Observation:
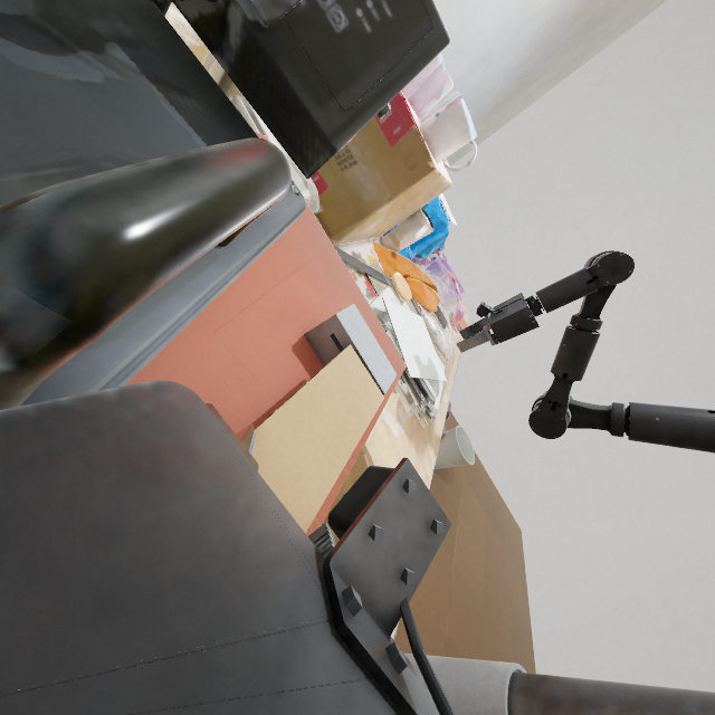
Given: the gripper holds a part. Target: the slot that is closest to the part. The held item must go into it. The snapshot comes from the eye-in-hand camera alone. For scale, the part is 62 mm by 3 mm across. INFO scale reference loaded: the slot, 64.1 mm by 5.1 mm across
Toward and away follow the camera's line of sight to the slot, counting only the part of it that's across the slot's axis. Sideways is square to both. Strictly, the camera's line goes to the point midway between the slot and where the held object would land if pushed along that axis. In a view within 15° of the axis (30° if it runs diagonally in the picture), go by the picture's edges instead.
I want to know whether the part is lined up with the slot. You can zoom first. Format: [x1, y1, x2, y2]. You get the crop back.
[210, 260, 450, 500]
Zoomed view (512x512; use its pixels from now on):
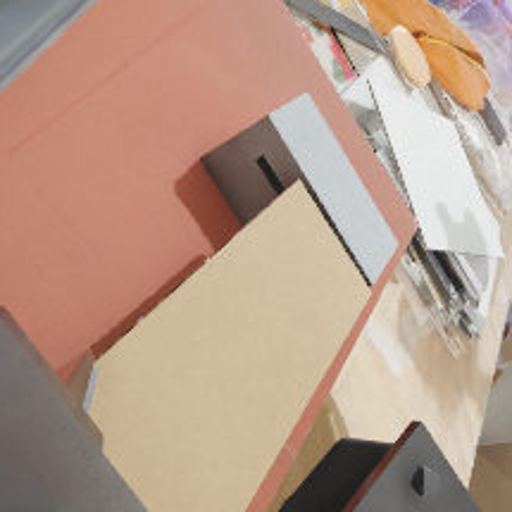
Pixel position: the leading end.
(333, 238)
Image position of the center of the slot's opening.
(295, 215)
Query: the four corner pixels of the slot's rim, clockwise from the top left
(255, 159), (263, 154), (335, 270), (326, 274)
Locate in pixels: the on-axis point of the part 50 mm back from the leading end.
(290, 291)
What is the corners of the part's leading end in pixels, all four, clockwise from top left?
(294, 181), (299, 178), (372, 292), (367, 295)
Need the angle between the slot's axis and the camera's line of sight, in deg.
33 degrees
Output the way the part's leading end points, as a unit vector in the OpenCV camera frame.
[0.36, -0.37, 0.86]
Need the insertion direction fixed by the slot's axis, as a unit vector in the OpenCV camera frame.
[0.36, -0.37, 0.86]
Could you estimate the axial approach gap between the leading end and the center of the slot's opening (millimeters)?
7.3 mm
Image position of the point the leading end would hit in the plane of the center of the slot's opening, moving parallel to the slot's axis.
(339, 231)
